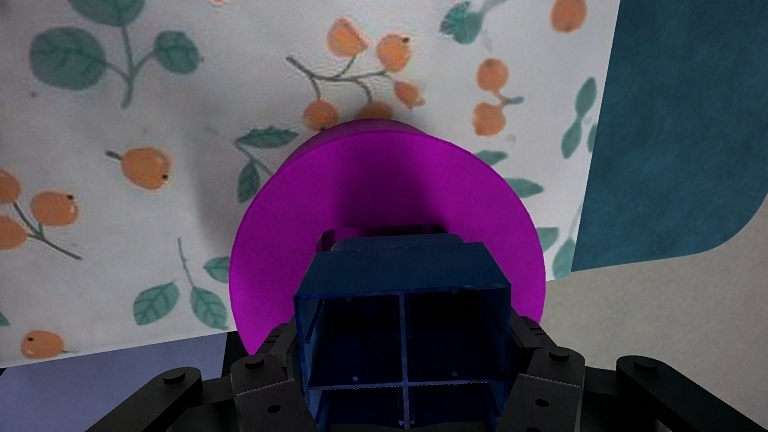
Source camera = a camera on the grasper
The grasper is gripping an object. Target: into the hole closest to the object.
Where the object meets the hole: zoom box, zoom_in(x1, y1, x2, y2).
zoom_in(270, 112, 590, 432)
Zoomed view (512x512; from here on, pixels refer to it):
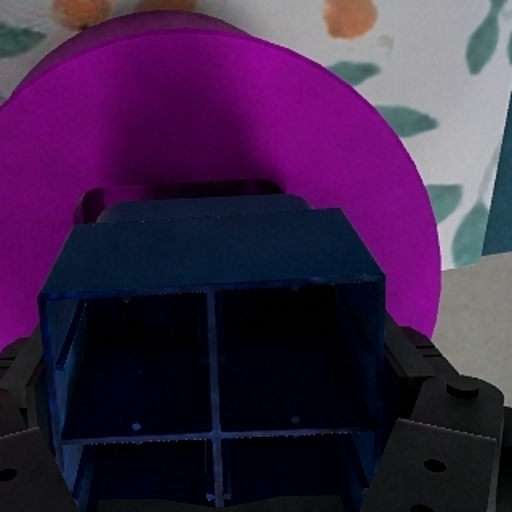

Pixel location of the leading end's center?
(209, 299)

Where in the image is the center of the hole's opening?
(185, 287)

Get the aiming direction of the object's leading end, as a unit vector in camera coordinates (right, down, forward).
[0.02, -0.27, 0.96]

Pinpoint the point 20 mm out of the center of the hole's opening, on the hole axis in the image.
(184, 315)

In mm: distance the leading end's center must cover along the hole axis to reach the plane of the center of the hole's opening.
8.2 mm

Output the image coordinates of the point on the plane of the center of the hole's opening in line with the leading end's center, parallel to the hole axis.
(208, 288)

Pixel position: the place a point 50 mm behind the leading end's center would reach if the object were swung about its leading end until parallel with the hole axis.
(214, 396)

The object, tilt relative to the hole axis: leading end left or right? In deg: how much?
0°

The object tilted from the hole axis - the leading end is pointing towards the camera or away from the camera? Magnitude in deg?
towards, 6°
